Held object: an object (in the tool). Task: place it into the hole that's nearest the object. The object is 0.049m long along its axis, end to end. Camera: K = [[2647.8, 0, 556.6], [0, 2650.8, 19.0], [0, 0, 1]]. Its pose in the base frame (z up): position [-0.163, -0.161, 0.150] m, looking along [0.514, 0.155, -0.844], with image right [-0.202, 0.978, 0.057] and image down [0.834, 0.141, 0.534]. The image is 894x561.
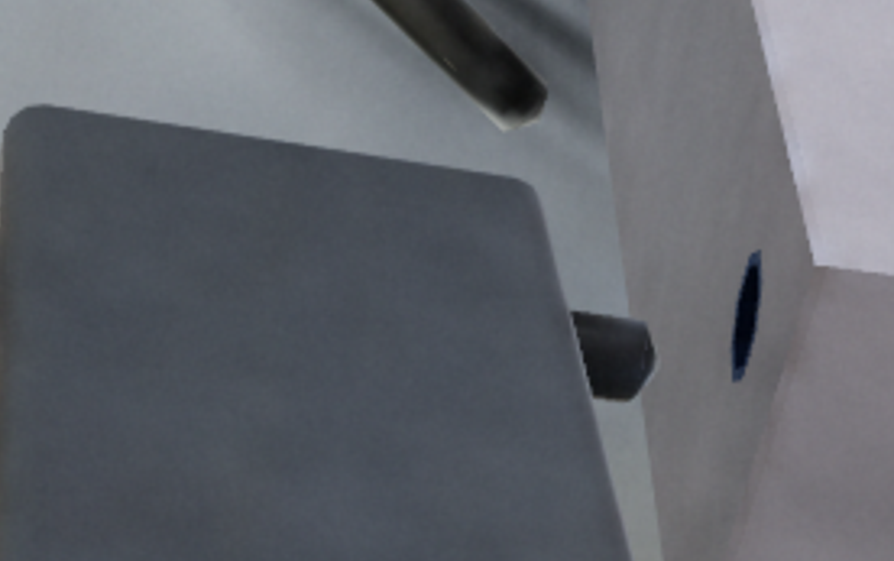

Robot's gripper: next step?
Tilt the object's rear end 7 degrees away from the camera, pivoting on its leading end. Move the object 3.1 mm up in the image and 7.4 mm away from the camera. Then guide it straight in.
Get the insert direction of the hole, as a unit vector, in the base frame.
[0.00, 1.00, 0.00]
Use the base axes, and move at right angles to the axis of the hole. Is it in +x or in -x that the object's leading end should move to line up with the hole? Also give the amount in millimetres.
+x, 2.1 mm
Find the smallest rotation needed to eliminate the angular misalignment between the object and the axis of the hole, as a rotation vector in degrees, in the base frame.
[5, 0, 4]
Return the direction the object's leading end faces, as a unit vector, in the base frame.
[0.08, 0.99, -0.09]
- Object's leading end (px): x=663, y=365
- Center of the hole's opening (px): x=746, y=316
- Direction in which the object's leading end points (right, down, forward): [0.95, 0.16, 0.27]
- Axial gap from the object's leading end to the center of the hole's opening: 5.9 mm
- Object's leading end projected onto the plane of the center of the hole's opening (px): x=773, y=378
